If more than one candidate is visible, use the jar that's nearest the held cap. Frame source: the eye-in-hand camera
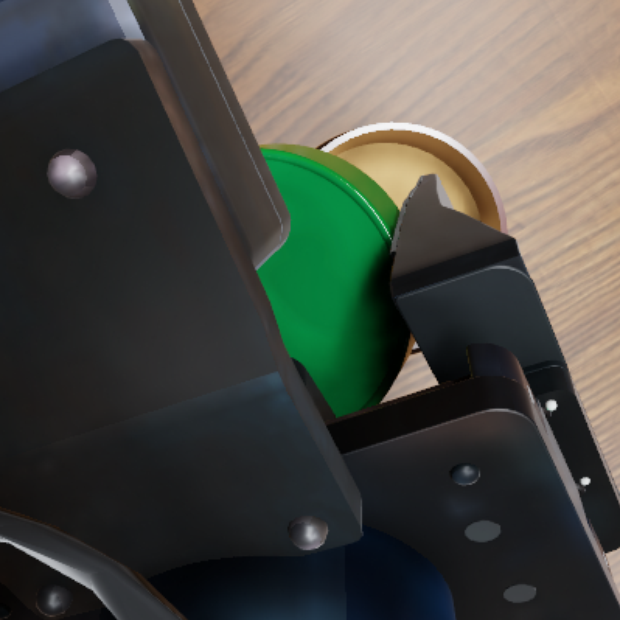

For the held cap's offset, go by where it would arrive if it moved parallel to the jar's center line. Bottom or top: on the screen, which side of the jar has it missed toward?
bottom
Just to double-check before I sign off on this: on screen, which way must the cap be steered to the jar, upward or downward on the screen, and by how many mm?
Upward, 13.9 mm
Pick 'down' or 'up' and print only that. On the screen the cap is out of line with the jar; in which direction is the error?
down
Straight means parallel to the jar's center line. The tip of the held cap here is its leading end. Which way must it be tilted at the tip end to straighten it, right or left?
left
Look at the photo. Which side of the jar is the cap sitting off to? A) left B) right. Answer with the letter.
A
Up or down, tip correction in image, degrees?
Down 11°
